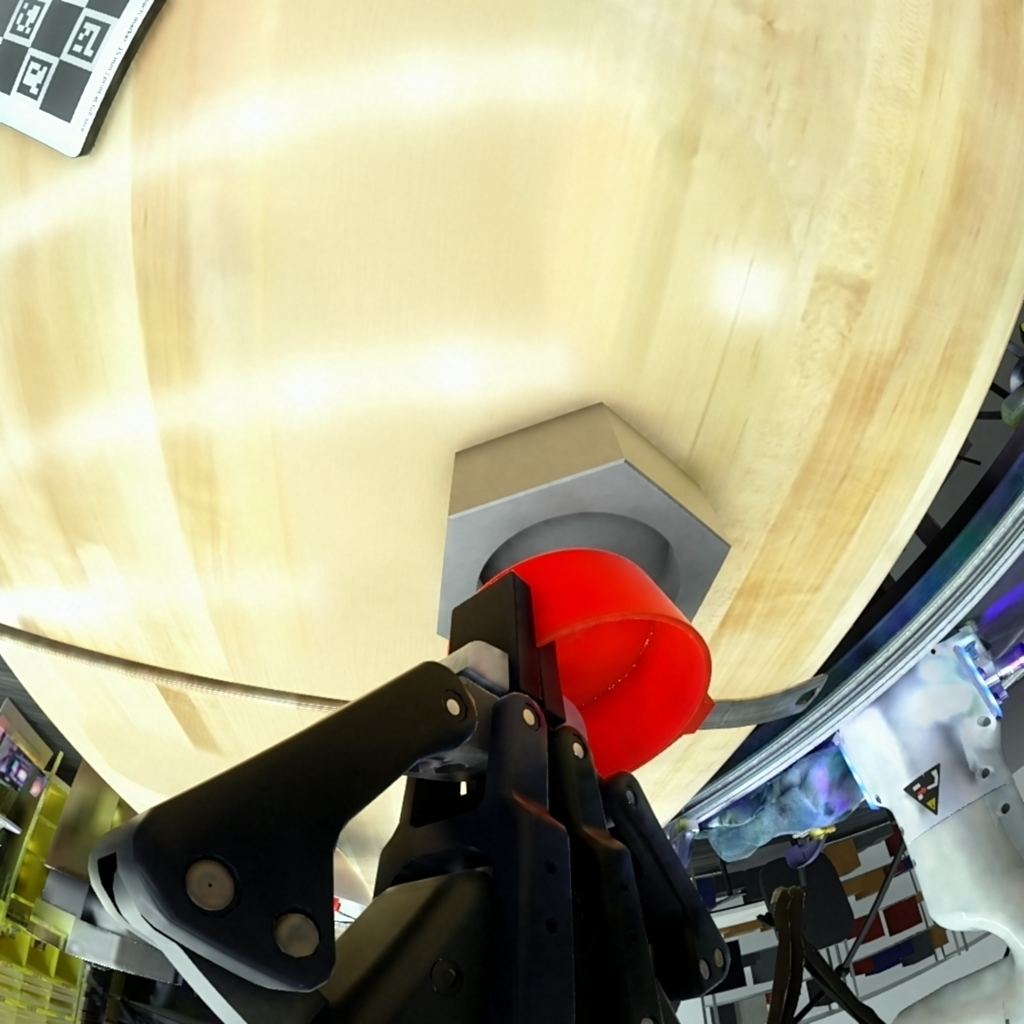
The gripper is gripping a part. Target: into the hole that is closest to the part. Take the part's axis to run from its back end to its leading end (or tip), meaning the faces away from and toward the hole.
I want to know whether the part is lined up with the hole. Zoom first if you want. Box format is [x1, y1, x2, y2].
[250, 320, 780, 850]
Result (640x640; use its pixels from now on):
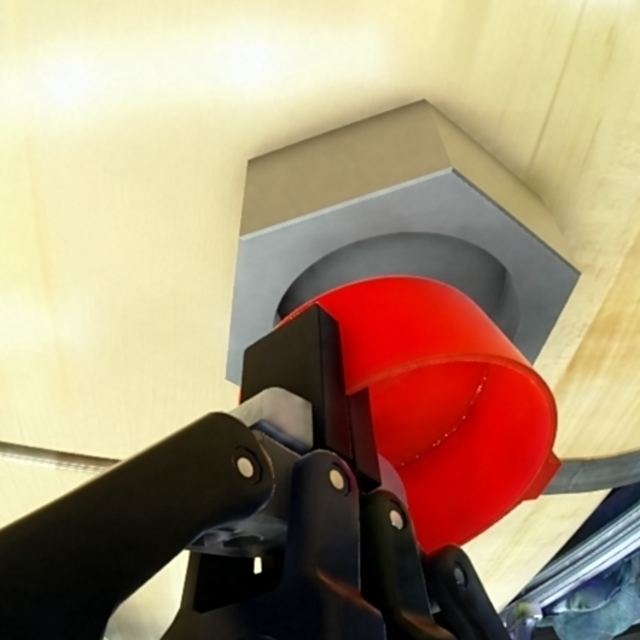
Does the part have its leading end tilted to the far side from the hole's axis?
yes
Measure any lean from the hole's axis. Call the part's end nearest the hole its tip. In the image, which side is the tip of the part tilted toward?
Left
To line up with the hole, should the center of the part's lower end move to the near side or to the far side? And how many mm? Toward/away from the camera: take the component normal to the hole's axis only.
far side, 2.7 mm
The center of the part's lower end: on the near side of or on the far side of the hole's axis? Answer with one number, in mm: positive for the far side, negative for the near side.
-2.7
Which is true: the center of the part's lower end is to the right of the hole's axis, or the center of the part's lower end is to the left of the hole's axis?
left
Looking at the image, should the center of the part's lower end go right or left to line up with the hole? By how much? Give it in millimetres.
right, 10.1 mm
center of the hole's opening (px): (398, 332)
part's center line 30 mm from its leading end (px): (408, 468)
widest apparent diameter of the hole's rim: 251 px
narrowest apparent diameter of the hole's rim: 174 px
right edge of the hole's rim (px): (520, 312)
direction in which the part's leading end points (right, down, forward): [-0.24, -0.44, 0.86]
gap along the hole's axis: 20.6 mm
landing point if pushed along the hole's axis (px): (363, 331)
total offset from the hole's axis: 10.5 mm
